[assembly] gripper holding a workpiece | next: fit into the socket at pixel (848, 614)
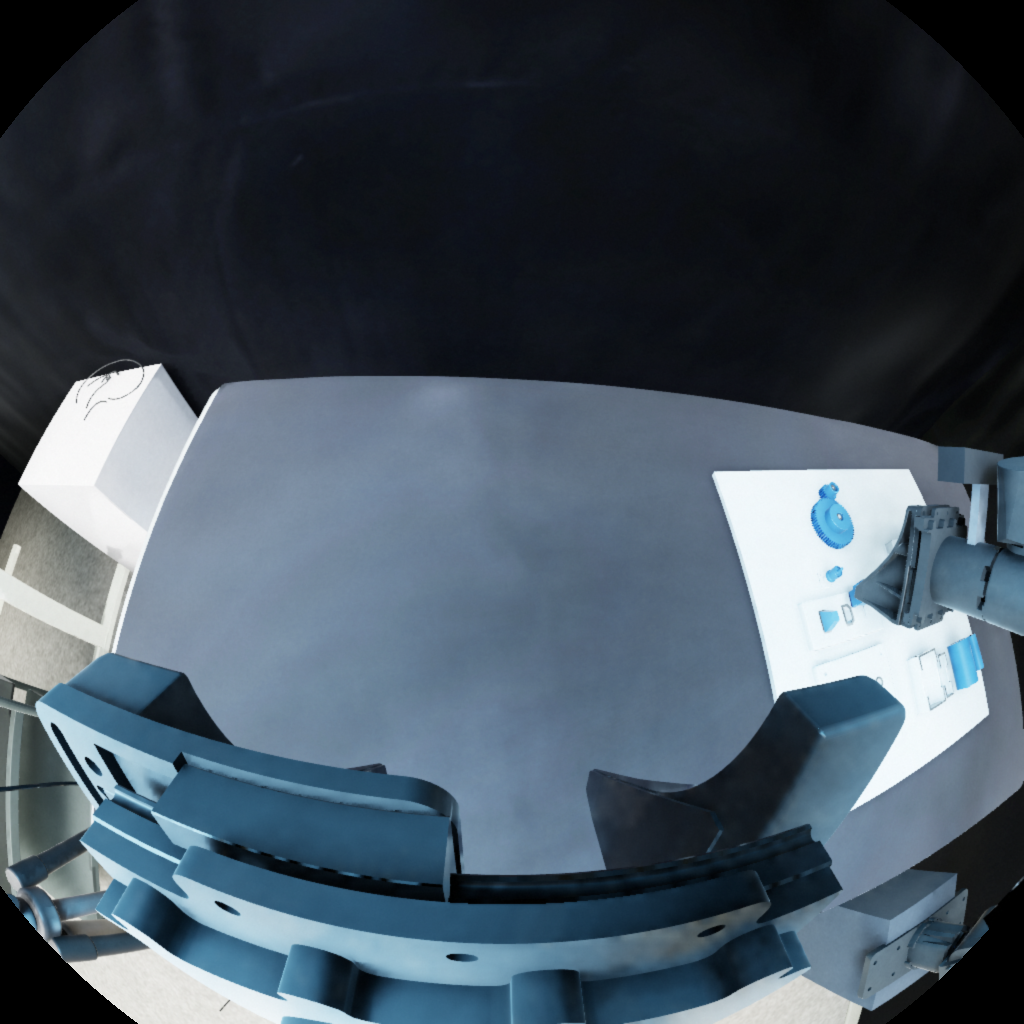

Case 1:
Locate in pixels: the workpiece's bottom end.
[852, 600]
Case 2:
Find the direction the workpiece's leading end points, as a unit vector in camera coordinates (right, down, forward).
[-0.06, 0.54, 0.84]
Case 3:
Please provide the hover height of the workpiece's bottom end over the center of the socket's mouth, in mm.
12.3 mm
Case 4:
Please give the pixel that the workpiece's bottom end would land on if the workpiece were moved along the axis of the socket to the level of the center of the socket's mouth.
[844, 604]
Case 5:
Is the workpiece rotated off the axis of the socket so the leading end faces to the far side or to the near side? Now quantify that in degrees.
Near side, 2°
